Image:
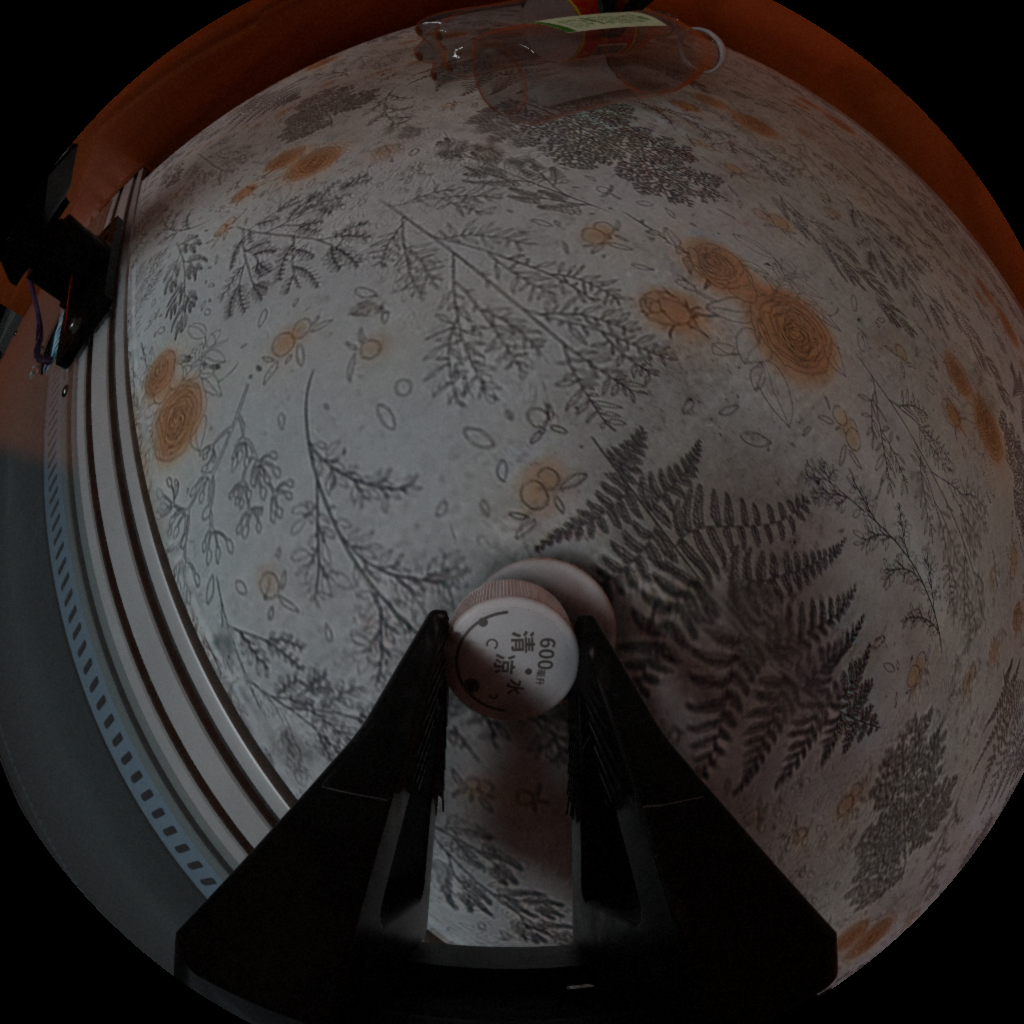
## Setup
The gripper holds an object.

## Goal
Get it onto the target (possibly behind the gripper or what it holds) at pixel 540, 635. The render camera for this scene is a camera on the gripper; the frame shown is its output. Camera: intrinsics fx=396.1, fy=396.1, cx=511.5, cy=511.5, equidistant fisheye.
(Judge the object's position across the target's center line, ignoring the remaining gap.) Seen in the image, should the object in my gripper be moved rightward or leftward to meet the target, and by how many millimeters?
Rightward, 7.2 mm

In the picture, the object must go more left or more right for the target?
More right

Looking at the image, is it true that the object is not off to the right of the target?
Yes

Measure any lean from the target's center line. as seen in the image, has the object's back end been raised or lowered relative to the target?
it's been lowered.

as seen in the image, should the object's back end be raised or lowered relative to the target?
it should be raised.

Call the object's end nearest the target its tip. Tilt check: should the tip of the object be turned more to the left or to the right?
right

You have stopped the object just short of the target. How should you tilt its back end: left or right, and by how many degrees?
Left, 4.9°
